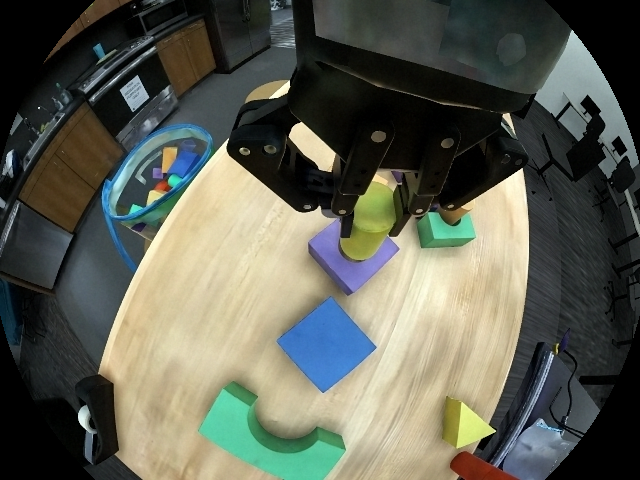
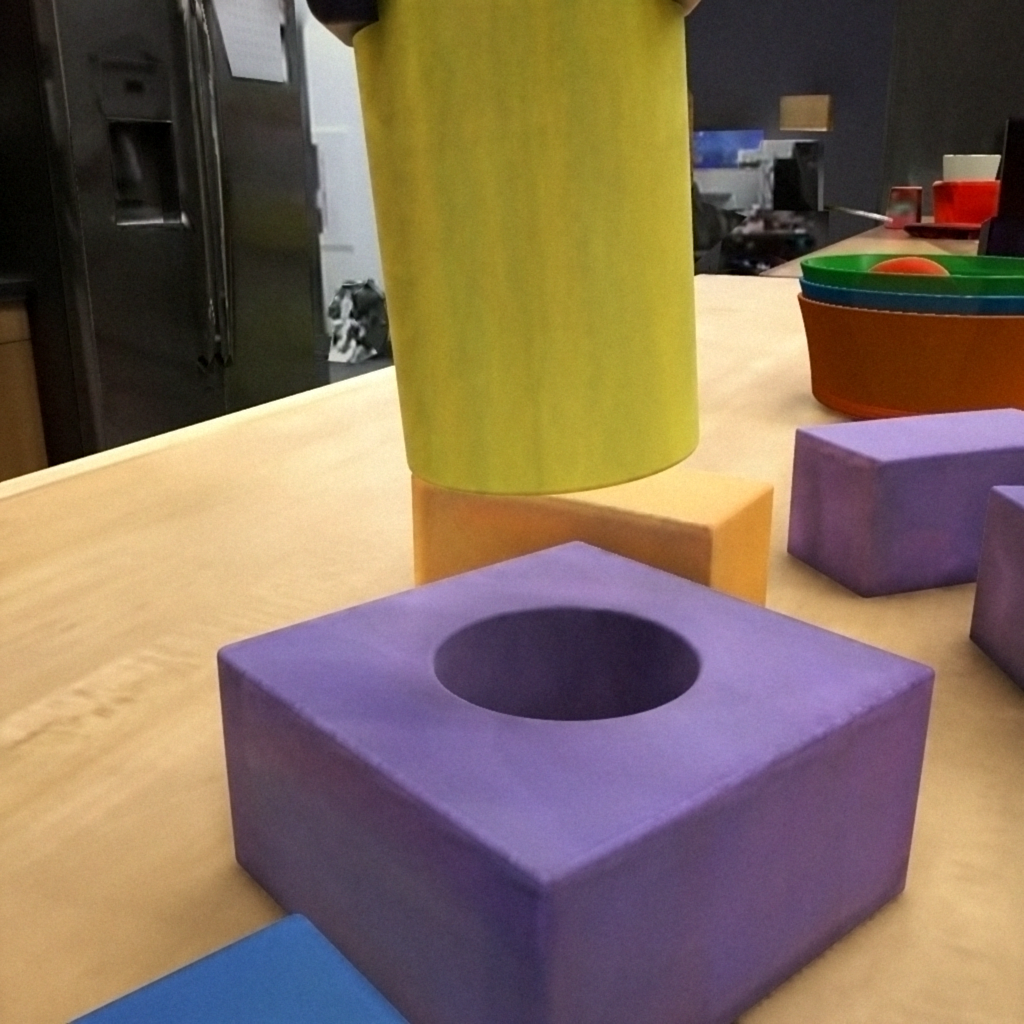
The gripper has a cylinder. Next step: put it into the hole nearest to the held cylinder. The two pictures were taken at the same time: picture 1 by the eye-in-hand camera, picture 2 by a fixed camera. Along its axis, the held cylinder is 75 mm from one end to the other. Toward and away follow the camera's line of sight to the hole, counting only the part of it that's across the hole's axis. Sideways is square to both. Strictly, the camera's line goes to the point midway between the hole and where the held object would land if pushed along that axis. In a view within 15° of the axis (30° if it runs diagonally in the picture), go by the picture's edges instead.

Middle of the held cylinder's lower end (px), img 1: (359, 241)
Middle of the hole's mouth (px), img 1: (355, 245)
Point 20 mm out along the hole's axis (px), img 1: (359, 239)
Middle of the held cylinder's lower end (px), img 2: (552, 450)
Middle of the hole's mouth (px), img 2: (565, 656)
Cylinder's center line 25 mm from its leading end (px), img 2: (536, 257)
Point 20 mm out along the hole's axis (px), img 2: (567, 527)
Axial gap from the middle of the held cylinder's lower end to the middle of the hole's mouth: 32.9 mm
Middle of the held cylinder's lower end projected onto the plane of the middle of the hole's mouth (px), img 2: (550, 677)
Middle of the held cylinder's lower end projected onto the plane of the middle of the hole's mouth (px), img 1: (353, 251)
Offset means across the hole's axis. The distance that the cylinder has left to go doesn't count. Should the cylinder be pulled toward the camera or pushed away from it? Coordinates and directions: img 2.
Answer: pushed
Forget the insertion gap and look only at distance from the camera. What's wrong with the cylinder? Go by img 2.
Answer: Too close to the camera.
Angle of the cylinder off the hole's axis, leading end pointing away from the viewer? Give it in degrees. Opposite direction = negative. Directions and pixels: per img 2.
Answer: 2
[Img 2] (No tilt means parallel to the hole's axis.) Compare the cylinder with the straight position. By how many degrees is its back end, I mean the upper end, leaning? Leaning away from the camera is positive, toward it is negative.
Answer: -2°
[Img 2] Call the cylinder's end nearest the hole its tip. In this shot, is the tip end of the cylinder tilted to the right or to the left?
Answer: It's tilted to the right.
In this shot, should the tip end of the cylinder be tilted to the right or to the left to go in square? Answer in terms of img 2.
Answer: It should be tilted to the left.
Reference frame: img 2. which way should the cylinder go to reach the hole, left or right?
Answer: right
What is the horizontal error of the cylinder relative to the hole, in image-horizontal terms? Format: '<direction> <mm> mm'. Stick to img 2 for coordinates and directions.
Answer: left 2.2 mm
